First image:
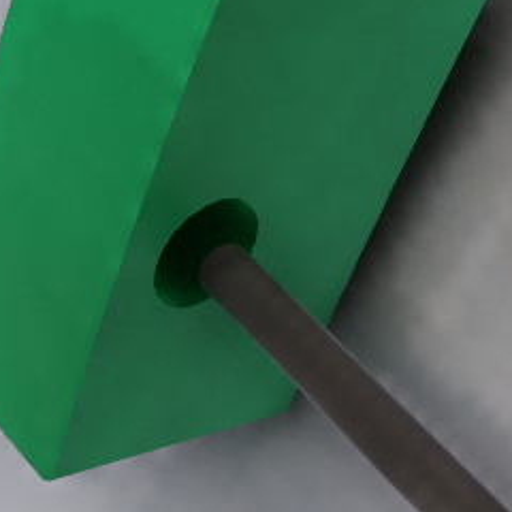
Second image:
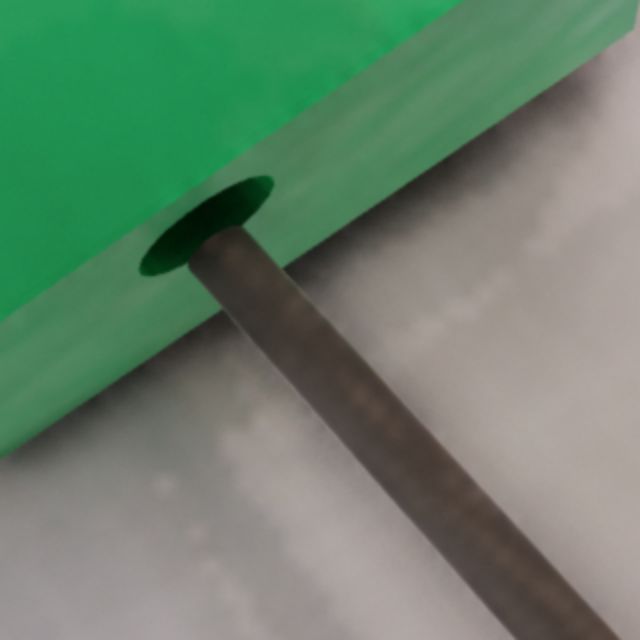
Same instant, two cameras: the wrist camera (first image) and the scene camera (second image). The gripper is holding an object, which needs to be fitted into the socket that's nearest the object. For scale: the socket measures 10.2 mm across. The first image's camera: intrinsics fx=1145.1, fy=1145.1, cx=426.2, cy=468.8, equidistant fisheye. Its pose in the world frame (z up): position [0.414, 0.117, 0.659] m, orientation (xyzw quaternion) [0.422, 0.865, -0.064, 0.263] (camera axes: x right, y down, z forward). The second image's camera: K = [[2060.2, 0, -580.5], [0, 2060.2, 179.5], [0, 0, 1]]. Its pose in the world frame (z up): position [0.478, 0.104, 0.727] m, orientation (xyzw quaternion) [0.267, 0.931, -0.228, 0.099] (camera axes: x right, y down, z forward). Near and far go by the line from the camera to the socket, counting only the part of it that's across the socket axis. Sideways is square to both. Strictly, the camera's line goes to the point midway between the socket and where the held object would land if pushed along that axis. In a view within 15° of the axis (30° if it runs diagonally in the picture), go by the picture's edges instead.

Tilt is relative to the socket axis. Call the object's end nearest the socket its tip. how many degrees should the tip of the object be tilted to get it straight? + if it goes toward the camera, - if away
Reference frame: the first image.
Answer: +7°
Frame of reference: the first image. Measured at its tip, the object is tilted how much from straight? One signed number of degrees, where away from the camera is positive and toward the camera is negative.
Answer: +7°
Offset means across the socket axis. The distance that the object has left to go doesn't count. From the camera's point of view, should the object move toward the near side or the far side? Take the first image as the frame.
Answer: Toward the near side.
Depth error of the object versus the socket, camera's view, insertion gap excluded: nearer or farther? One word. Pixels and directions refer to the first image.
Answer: farther
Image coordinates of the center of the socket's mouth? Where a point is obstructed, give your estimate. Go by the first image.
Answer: (207, 254)
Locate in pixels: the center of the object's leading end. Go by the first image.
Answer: (222, 267)
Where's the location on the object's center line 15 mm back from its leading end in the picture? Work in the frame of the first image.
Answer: (335, 382)
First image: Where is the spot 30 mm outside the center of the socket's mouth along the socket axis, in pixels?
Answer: (484, 504)
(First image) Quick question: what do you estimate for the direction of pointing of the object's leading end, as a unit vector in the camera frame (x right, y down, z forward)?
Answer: [-0.63, -0.64, 0.44]
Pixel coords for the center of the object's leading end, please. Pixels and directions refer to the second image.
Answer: (216, 248)
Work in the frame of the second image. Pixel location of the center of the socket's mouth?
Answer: (206, 226)
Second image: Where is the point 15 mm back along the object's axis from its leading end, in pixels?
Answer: (374, 425)
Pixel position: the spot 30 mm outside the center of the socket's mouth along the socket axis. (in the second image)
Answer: (532, 620)
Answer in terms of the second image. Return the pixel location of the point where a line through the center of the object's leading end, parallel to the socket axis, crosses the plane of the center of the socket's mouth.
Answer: (202, 232)
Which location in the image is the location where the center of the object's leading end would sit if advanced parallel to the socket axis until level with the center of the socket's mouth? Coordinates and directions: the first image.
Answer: (211, 257)
